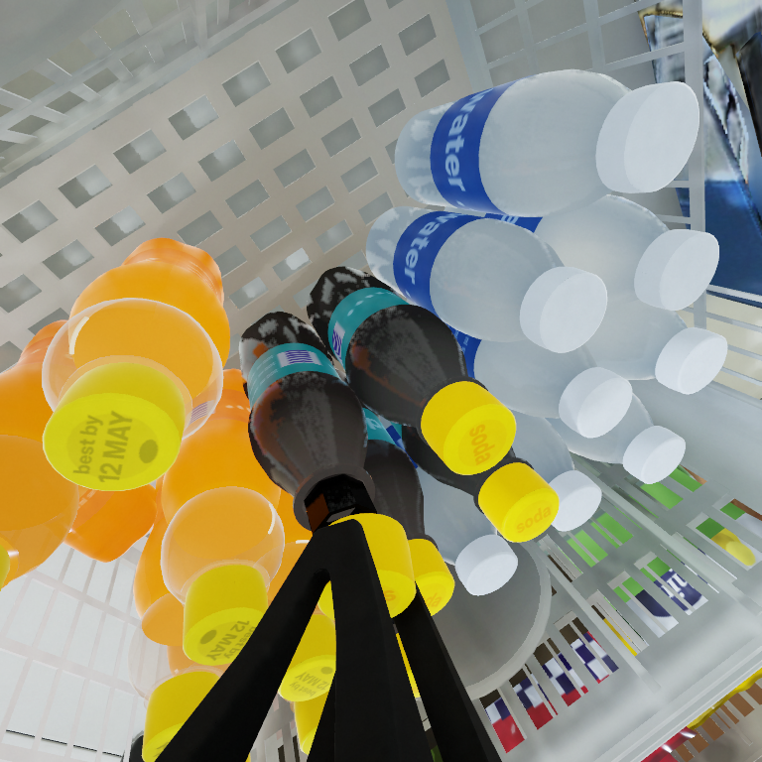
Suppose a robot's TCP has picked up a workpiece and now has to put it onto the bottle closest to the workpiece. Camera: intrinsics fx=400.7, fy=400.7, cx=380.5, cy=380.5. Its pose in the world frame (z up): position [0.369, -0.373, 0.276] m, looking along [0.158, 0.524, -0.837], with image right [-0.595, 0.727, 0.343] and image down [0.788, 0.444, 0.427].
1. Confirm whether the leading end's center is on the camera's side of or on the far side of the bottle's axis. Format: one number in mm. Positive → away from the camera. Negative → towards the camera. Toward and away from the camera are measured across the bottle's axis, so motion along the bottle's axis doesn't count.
-0.4
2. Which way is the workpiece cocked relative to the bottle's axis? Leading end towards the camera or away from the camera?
towards
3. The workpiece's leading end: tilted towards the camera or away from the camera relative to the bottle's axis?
towards
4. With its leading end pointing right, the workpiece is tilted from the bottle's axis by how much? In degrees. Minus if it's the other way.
+14
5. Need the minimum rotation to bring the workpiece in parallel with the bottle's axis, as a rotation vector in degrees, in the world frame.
[-5, -14, 0]
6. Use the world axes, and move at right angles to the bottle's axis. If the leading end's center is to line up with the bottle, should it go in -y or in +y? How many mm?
-y, 1.8 mm
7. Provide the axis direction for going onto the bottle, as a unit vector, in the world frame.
[0.00, 0.00, -1.00]
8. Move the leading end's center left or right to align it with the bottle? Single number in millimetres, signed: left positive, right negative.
+3.3
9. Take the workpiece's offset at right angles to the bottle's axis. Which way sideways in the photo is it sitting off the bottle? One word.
right
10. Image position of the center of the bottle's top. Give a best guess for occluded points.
(347, 531)
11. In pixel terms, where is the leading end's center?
(362, 541)
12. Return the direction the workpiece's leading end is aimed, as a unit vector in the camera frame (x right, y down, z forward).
[-0.12, -0.57, 0.82]
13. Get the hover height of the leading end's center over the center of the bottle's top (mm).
6.3 mm
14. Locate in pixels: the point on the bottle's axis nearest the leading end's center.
(352, 546)
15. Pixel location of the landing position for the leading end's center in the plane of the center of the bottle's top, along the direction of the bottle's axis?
(356, 526)
